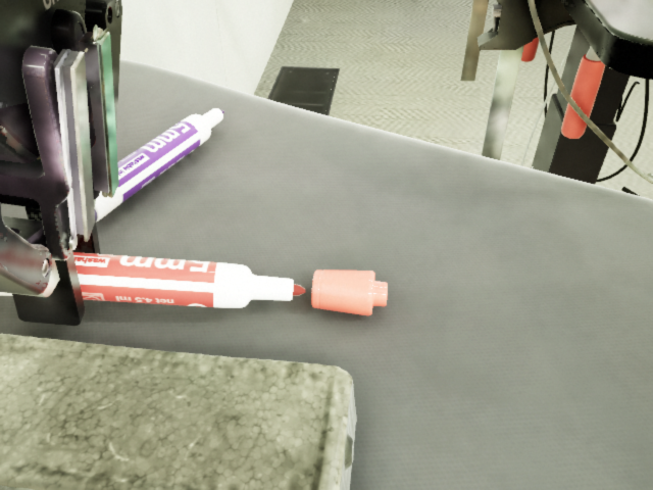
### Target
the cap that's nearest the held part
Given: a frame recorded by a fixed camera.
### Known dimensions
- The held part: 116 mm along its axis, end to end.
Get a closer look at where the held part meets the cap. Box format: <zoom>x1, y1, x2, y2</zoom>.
<zoom>210, 230, 330, 350</zoom>
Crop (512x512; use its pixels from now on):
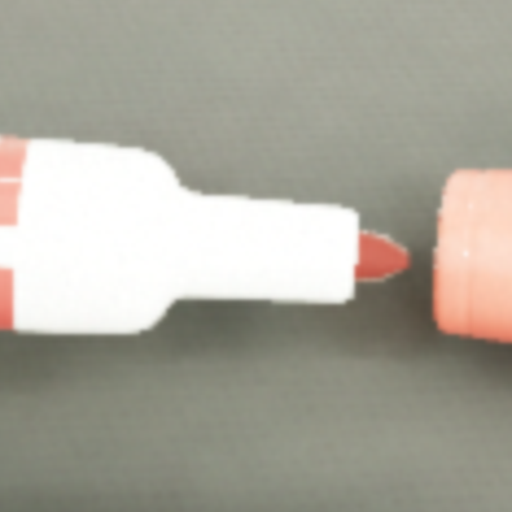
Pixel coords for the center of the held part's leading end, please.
[407, 259]
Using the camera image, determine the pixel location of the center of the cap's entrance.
[445, 250]
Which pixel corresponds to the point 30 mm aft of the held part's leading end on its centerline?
[80, 238]
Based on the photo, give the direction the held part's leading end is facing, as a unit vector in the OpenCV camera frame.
[0.99, 0.07, 0.12]
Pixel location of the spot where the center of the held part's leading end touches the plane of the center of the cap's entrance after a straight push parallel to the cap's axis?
[436, 261]
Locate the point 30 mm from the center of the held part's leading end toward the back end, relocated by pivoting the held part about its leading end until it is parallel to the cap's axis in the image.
[91, 234]
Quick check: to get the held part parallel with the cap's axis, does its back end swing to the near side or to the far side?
far side
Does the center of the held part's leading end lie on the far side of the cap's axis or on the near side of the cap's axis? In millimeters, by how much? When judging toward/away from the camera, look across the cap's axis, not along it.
Hard to tell from this view: probably between 19 mm to the near side and 2 mm to the near side. A closer look or another angle would help.
